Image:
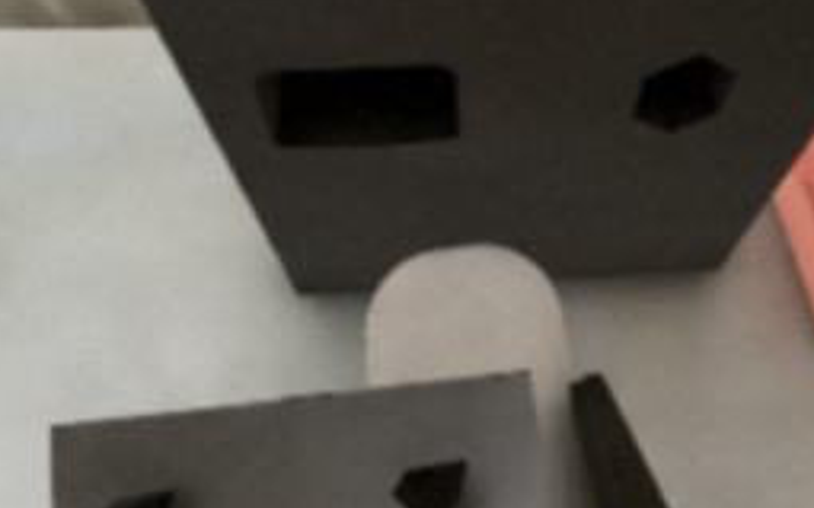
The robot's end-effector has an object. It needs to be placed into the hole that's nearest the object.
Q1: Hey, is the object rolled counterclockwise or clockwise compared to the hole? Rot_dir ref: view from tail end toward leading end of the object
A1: Counterclockwise

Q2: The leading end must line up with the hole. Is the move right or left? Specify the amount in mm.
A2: Left, 21 mm

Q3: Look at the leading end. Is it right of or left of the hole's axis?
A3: Right

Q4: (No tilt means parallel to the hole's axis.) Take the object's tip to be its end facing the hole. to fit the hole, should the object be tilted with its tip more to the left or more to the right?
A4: right

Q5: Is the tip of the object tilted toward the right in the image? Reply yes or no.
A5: no

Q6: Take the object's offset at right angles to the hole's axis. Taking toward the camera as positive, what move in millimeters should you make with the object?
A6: 11 mm

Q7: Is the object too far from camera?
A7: Yes

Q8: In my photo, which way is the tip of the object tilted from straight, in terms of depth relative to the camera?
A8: Toward the camera

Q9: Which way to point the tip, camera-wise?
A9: Away from the camera.

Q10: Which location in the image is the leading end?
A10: [459, 255]

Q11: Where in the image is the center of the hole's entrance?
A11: [361, 110]

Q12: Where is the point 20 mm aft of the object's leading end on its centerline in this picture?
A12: [468, 343]

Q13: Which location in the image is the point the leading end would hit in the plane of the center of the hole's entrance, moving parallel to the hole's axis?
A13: [451, 142]
